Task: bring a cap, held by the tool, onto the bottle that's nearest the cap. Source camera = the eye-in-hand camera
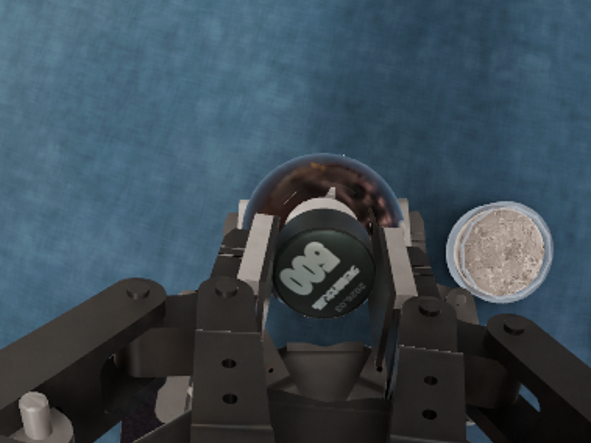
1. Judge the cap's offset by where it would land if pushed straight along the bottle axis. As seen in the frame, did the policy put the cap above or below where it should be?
Below

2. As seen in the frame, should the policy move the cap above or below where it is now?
Above

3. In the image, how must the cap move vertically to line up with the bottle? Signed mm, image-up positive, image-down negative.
+4.5 mm

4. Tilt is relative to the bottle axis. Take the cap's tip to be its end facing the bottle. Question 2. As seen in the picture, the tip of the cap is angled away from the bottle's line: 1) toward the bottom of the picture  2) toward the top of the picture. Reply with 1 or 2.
2

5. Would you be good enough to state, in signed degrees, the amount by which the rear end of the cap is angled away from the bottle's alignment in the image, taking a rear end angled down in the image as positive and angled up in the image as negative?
+23.2°

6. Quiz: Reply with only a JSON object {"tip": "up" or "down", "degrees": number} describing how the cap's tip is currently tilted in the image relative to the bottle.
{"tip": "up", "degrees": 23.2}
